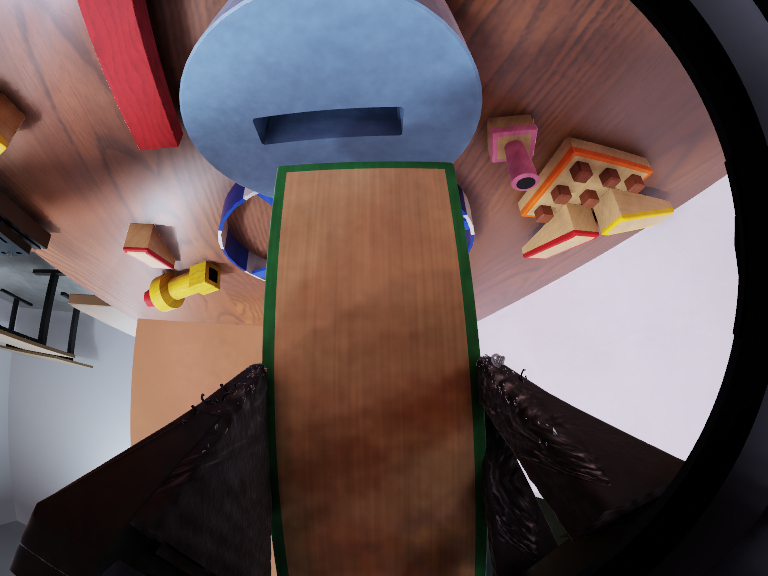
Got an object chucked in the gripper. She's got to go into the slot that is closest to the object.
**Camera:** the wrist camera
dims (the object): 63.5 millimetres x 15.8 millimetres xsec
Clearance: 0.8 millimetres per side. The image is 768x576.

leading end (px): (365, 172)
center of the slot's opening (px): (328, 124)
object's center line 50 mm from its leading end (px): (369, 304)
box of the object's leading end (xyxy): [276, 160, 453, 188]
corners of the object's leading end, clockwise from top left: (276, 164), (453, 160), (445, 184), (285, 188)
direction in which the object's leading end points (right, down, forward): [-0.04, -0.96, 0.29]
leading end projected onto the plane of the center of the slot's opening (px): (364, 116)
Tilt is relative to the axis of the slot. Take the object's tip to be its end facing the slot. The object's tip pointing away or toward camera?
toward
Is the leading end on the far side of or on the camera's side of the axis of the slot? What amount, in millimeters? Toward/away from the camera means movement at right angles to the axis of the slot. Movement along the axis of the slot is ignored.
camera's side, 5.1 mm
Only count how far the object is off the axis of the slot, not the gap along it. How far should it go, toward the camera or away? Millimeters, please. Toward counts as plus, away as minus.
-5.1 mm
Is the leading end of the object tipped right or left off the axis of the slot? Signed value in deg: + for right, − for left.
-0.4
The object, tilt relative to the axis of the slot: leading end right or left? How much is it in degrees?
left, 0.4°
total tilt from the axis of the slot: 2.2°
